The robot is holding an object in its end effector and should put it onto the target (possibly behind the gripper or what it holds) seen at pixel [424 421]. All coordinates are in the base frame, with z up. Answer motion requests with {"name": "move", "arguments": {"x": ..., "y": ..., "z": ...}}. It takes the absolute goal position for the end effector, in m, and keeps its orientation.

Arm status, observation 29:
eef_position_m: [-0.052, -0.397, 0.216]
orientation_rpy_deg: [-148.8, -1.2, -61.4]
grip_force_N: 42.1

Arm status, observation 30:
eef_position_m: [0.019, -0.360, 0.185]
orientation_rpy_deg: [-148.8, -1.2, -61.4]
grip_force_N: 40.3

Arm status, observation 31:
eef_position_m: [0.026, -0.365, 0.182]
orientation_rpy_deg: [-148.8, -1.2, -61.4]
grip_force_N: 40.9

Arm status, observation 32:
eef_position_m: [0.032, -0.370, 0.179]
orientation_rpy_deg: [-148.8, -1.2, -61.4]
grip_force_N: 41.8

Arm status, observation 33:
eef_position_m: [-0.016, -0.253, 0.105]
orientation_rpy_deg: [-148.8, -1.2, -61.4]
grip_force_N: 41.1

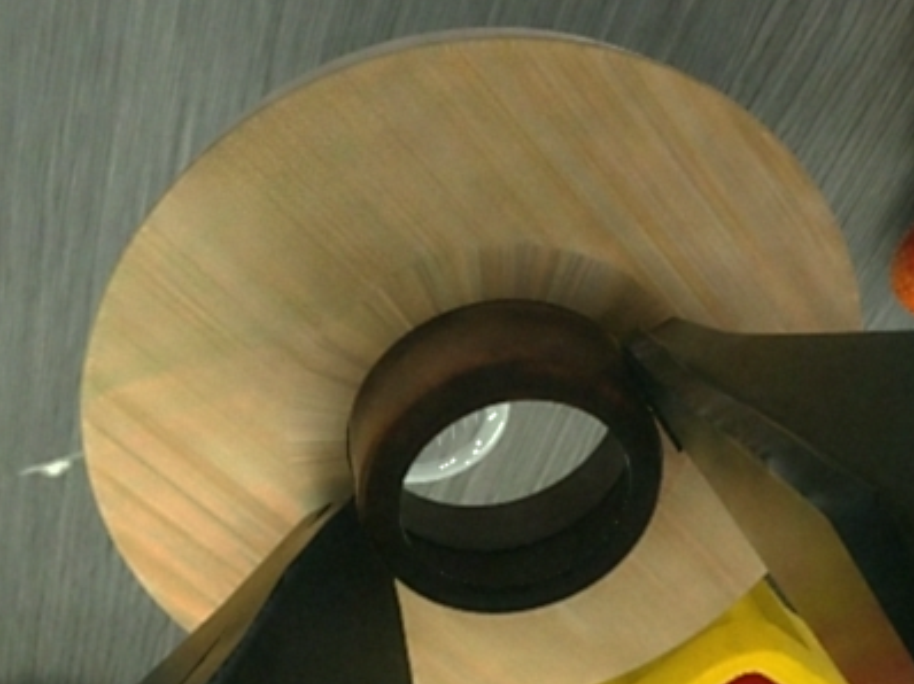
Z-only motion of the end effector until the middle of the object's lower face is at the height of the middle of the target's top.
{"name": "move", "arguments": {"x": -0.016, "y": -0.253, "z": 0.094}}
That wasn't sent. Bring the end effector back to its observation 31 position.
{"name": "move", "arguments": {"x": 0.026, "y": -0.365, "z": 0.182}}
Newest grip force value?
41.1 N
